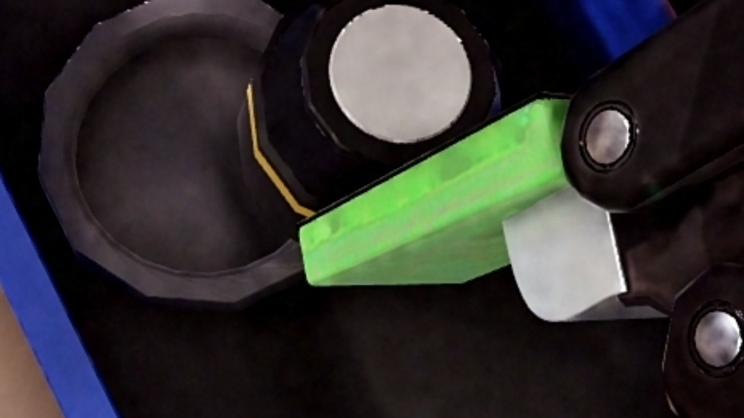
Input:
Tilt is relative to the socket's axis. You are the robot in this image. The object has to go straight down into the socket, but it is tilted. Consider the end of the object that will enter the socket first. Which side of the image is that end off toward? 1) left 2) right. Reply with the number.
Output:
1
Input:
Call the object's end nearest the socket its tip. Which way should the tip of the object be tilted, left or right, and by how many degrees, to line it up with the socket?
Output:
Right, 6 degrees
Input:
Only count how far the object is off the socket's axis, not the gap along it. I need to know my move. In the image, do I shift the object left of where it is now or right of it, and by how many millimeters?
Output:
Left of it, 18 mm
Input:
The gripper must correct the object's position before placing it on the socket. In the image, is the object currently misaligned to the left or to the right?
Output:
To the right
